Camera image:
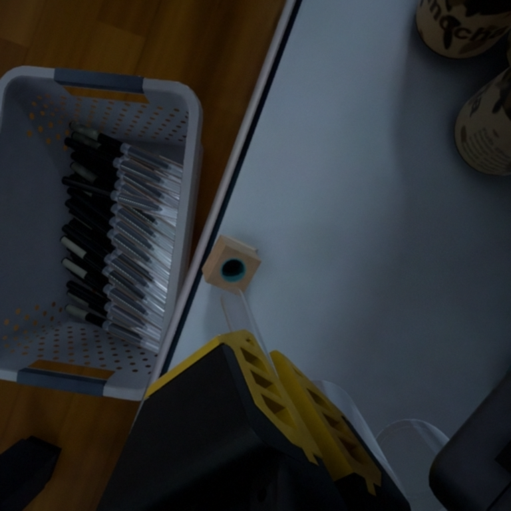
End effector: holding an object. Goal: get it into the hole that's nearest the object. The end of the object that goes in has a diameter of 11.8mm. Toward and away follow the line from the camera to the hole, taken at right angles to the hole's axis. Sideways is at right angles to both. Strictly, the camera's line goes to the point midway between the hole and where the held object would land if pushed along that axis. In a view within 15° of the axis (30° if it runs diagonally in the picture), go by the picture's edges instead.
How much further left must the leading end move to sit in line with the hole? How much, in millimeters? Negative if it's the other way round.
-6.1
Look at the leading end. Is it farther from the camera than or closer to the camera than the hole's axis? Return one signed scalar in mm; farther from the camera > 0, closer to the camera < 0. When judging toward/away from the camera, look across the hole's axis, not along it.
+0.6
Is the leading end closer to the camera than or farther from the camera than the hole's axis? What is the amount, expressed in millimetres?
farther, 0.6 mm
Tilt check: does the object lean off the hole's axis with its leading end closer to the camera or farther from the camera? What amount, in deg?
closer, 4.2°
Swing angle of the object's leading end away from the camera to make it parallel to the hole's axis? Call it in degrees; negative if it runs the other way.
+4.2
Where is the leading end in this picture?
[231, 296]
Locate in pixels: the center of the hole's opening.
[233, 270]
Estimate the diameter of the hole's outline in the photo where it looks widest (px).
23 px
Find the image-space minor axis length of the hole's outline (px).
21 px
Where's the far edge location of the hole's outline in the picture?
[237, 280]
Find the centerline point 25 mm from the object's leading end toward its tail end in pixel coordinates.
[242, 324]
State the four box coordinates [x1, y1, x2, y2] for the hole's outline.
[221, 259, 244, 280]
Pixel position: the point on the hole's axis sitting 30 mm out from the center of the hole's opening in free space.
[243, 293]
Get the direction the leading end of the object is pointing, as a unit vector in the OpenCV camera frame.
[-0.23, -0.40, 0.89]
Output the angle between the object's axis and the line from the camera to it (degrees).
31.2°
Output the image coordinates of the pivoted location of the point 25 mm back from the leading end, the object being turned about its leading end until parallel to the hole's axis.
[241, 320]
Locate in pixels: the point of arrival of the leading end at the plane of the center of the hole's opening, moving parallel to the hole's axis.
[223, 275]
